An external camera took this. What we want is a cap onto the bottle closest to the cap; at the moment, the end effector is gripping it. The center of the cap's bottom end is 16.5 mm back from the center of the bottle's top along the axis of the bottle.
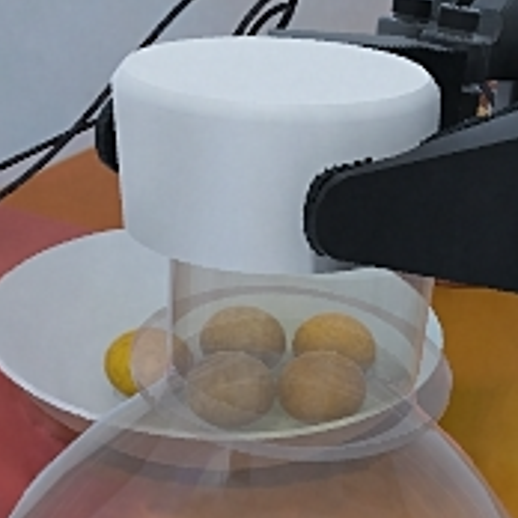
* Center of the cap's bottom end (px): [281, 219]
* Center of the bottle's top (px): [295, 350]
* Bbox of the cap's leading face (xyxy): [123, 174, 432, 274]
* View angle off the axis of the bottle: 60.8°
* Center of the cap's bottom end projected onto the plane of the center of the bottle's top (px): [270, 354]
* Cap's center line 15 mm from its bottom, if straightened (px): [292, 76]
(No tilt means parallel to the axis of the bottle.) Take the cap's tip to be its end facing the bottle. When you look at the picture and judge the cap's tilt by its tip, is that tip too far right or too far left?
The tip is too far right.
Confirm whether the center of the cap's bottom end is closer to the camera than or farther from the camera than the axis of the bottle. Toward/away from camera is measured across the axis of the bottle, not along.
Closer
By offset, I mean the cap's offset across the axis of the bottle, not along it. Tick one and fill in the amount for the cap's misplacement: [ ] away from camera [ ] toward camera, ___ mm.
Toward camera, 1.5 mm
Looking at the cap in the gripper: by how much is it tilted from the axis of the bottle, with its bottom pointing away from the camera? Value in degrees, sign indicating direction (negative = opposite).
-4.6
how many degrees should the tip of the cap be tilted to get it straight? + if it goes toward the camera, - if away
-4.6°
